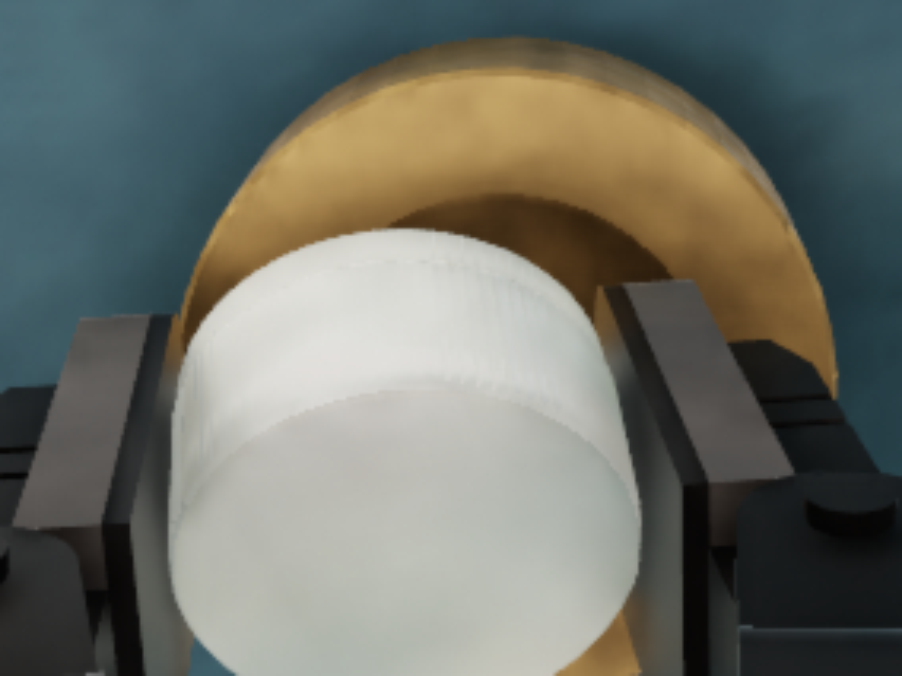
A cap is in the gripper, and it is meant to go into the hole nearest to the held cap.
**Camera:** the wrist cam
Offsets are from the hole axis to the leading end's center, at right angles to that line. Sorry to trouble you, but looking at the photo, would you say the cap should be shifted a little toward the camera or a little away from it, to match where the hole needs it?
away
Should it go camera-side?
No.
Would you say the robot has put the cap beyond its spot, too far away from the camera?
No
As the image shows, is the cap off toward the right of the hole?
No
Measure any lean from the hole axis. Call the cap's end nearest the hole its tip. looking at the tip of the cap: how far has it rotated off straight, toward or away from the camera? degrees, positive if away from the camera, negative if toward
-22.2°
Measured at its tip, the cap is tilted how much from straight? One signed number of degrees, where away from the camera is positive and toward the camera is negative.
-22.2°
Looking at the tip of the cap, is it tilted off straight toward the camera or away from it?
Toward
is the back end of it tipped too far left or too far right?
right
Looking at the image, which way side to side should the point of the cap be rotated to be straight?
Right
